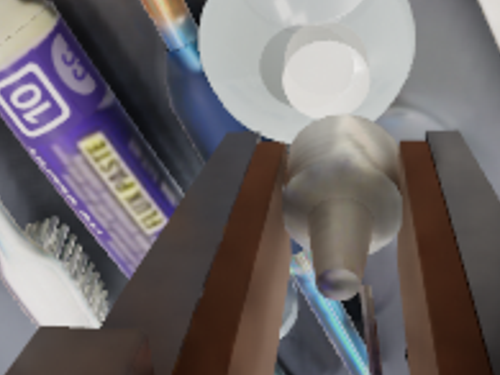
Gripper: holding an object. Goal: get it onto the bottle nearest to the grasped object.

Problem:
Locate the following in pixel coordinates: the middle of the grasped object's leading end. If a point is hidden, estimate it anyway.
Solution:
(344, 163)

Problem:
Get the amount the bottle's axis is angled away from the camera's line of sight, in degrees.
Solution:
25°

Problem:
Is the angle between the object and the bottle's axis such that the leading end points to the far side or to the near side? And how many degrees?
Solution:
near side, 2°

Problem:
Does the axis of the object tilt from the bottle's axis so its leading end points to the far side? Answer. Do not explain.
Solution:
no

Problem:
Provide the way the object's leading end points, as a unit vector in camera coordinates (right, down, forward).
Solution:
[0.01, -0.57, 0.82]

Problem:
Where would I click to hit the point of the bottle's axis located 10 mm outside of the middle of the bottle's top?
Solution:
(329, 125)

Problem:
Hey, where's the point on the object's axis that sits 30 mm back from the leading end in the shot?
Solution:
(333, 370)

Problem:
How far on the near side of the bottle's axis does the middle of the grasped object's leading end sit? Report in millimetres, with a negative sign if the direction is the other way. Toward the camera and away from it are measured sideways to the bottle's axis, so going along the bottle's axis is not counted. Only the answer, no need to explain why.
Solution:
-9.1

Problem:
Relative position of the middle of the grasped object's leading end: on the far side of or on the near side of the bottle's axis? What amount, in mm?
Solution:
far side, 9.1 mm

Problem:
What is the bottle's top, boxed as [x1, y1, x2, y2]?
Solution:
[282, 40, 370, 120]

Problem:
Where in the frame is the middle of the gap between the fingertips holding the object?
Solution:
(343, 201)

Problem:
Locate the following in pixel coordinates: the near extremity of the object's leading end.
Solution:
(340, 113)

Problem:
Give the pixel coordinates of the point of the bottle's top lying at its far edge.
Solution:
(330, 120)

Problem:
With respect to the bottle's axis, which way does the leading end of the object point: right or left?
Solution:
right

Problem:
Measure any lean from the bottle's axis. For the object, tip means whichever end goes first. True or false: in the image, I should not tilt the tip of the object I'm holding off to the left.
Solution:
False

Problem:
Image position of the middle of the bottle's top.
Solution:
(326, 81)

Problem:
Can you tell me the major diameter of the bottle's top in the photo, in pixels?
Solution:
88 px

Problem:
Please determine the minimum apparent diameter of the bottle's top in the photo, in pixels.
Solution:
79 px
